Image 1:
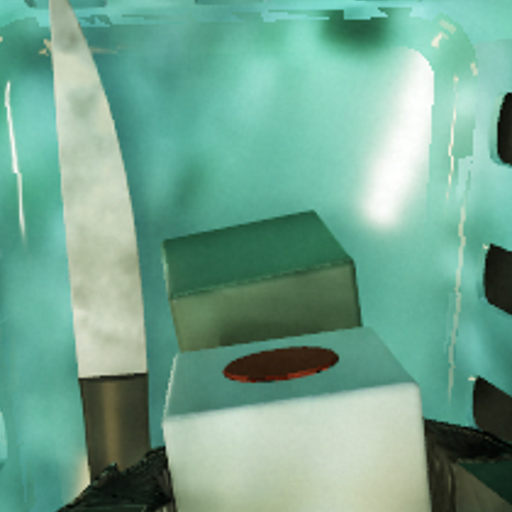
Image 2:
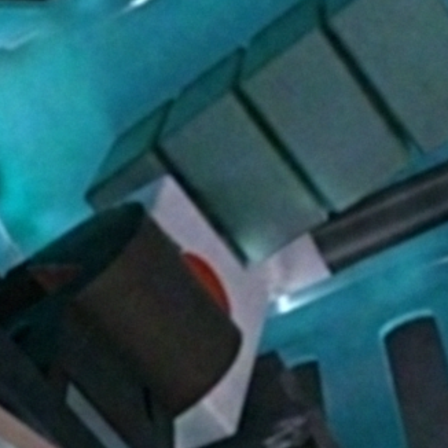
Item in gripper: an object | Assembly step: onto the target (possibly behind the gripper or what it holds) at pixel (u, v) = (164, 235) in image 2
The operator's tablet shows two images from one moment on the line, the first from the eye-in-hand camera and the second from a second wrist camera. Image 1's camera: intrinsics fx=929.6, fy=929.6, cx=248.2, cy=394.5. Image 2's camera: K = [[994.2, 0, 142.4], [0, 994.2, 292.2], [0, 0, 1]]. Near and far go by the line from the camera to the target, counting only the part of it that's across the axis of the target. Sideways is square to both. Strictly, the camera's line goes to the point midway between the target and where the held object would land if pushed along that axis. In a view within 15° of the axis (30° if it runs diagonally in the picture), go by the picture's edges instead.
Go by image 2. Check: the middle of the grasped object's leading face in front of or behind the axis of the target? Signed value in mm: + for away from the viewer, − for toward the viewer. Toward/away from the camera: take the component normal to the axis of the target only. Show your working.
Image 2: leading end at (182, 258), target at (164, 235)
Image 1: leading end at (280, 394), target at (270, 325)
Let g be the gap along the axis, d the offset away from image 2's camera, and s the offset to the right in image 2
s ≈ 5.1 mm
In image 2 it looks 3.3 mm out along the axis: 0.44 g + 0.9 d - 0.02 s = 3.3
In image 1 it looks 11.8 mm out along the axis: 0.38 g - 0.84 d + 0.38 s = 11.8
Solving: g = 16.5 mm, d = -4.3 mm
Final answer: -4.3
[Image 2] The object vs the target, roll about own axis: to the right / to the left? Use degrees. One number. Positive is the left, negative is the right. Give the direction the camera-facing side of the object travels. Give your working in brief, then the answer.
Across its leading end, its midline runs from (129, 193) to (231, 319)
Matched to the target, that would run from (126, 195) to (234, 317)
So it's rolled about 3° to the right
Final answer: -3
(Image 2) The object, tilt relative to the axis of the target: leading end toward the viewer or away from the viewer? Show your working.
If it were straight, the object would be seen about 27° from end-on
It's seen about 37° from end-on
Its rear end leans 37 - 27 = 10° away from the viewer, so its leading end points toward the viewer
Final answer: Toward
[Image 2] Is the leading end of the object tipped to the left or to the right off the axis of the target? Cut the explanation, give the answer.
Right
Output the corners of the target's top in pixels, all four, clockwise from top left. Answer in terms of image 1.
(166, 296), (355, 257), (367, 353), (188, 391)
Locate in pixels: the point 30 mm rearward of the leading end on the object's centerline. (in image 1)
(294, 449)
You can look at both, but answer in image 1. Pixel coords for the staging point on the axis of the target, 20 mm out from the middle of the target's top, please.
(287, 367)
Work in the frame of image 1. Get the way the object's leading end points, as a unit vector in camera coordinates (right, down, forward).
[-0.03, -0.27, 0.96]
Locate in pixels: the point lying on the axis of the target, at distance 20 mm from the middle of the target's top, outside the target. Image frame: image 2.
(150, 276)
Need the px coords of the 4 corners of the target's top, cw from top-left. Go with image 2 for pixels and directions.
(79, 198), (147, 147), (249, 271), (179, 315)
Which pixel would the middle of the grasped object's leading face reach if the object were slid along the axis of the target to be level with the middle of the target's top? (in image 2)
(191, 225)
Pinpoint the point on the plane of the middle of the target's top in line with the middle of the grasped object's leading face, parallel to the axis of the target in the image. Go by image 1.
(267, 357)
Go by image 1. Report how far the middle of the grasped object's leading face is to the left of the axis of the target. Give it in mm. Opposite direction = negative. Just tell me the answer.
+2.8
